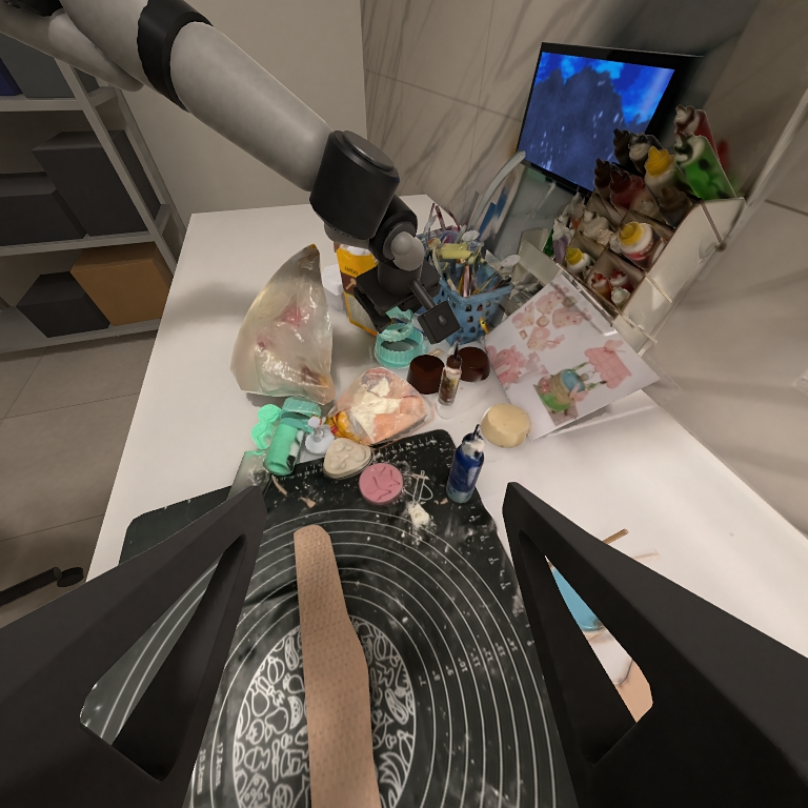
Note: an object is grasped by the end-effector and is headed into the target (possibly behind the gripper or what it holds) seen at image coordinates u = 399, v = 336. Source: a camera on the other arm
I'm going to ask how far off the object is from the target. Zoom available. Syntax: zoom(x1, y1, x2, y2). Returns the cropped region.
zoom(350, 280, 460, 390)
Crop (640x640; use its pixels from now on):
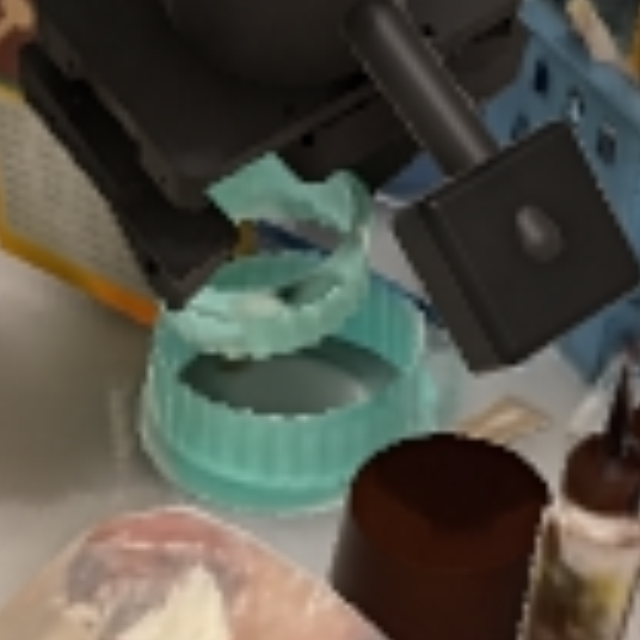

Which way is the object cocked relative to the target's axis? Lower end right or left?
right

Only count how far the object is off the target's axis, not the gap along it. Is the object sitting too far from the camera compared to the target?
Yes

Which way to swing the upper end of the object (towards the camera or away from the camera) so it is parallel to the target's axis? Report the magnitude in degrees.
away, 5.6°

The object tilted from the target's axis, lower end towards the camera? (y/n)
no

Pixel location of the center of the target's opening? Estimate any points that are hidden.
(288, 331)

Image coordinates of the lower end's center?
(264, 284)

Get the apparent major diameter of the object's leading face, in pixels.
212 px

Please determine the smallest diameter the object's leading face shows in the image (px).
142 px

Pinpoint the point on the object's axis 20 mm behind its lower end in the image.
(253, 231)

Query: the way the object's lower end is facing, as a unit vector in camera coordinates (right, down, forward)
[0.13, 0.57, 0.81]

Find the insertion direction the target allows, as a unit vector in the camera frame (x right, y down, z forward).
[-0.02, 0.65, 0.76]

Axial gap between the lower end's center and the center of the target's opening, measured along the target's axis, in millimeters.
9.3 mm

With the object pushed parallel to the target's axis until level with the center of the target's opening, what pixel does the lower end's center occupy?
(264, 310)
